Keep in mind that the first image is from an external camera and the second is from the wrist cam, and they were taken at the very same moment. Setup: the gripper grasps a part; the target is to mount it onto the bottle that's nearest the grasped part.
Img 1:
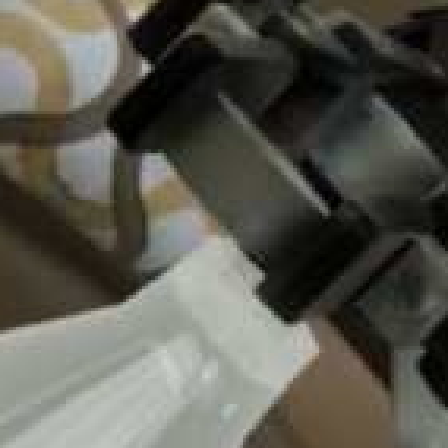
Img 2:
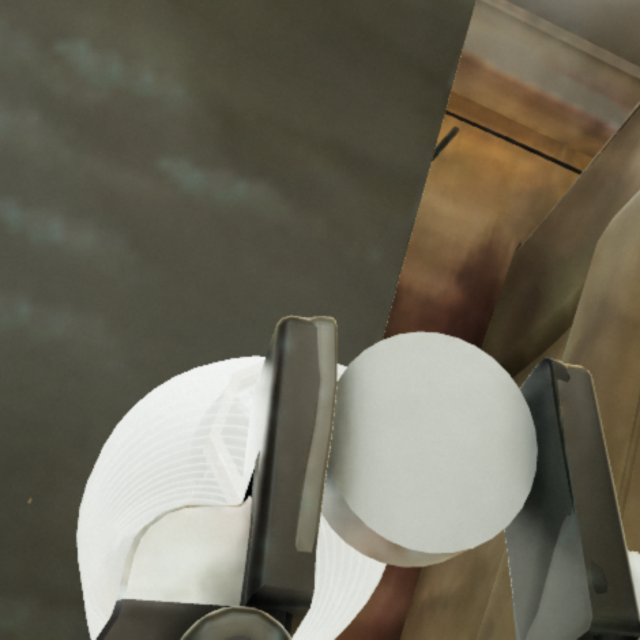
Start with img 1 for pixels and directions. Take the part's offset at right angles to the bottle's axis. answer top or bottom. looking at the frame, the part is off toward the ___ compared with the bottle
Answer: top

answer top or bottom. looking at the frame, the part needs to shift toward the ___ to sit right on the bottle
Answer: bottom

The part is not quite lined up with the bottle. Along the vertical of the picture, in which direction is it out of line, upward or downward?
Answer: Upward

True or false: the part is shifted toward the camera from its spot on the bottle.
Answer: False

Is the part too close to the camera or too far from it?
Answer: Too far
